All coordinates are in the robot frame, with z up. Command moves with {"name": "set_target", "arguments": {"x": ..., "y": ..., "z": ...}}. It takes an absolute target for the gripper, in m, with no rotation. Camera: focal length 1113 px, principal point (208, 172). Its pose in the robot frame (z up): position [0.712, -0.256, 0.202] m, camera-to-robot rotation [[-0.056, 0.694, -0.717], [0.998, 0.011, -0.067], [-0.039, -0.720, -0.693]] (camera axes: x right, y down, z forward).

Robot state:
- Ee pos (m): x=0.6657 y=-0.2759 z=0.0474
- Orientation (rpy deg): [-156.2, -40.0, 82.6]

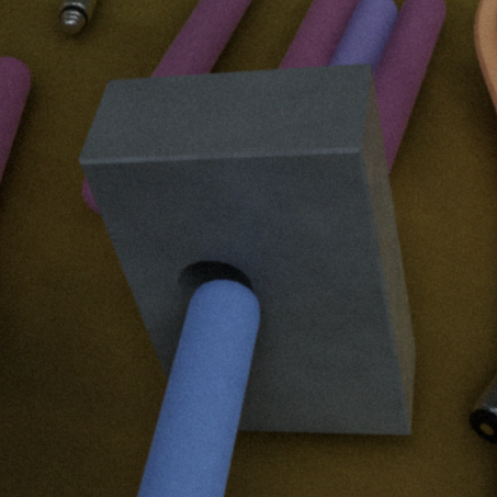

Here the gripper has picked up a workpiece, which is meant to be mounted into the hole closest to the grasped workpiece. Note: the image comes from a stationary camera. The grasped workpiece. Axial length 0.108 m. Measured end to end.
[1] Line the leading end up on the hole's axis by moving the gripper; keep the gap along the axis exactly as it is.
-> {"name": "set_target", "arguments": {"x": 0.6654, "y": -0.2785, "z": 0.0476}}
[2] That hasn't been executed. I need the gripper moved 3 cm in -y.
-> {"name": "set_target", "arguments": {"x": 0.6657, "y": -0.3059, "z": 0.0474}}
